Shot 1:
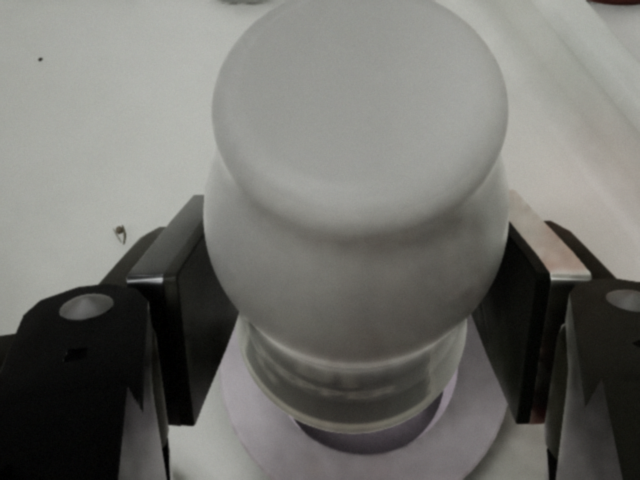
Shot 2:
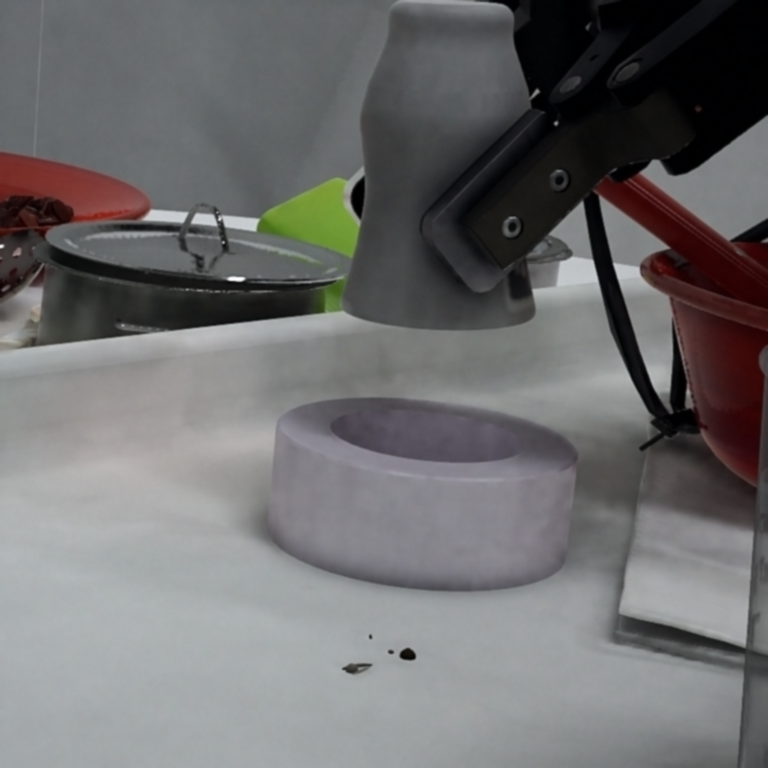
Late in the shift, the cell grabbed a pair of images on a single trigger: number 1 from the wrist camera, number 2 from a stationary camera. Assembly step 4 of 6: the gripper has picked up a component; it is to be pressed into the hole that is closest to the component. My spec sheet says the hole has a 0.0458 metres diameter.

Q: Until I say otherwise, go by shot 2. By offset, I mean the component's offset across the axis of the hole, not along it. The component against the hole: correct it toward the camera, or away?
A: away
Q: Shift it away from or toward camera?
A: Away
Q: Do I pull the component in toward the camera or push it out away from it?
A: Push it out away from the camera, 3.5 mm.
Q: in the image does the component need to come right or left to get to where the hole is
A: right
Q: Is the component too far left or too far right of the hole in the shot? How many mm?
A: Left, 0.7 mm
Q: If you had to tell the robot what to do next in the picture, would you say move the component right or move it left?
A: I'd say move it right.
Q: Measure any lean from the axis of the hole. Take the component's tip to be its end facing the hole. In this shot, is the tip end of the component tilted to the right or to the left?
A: It's tilted to the right.
